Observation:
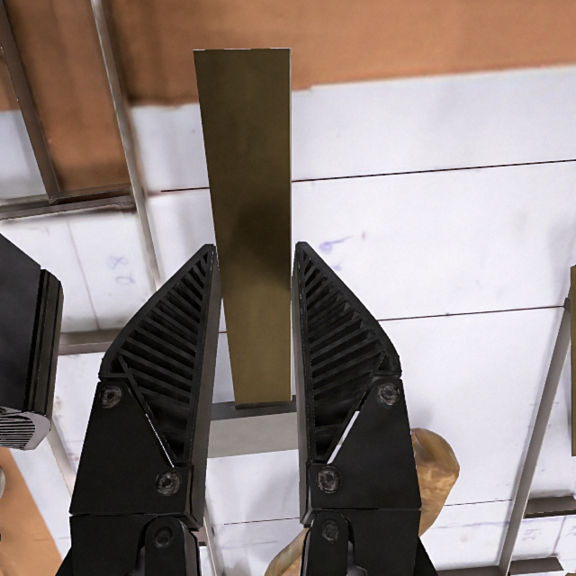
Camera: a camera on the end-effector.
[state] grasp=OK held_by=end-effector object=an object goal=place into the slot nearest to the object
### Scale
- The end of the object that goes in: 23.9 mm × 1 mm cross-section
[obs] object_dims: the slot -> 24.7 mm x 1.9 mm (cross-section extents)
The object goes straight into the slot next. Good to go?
No. Swing the object's rear end 6.5° left and 12.8° to the near side, pivoting on its leading end. Then push it straight in.
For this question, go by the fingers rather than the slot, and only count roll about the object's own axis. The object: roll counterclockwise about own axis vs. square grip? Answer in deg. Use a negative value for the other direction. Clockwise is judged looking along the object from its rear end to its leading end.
2.2
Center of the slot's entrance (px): (263, 405)
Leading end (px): (263, 401)
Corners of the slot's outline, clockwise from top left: (234, 405), (292, 399), (292, 404), (234, 410)
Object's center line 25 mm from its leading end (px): (261, 359)
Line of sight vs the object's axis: 38.9°
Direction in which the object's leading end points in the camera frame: [0.01, 0.80, 0.60]
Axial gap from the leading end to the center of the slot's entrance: 2.6 mm
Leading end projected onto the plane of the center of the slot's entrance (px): (264, 404)
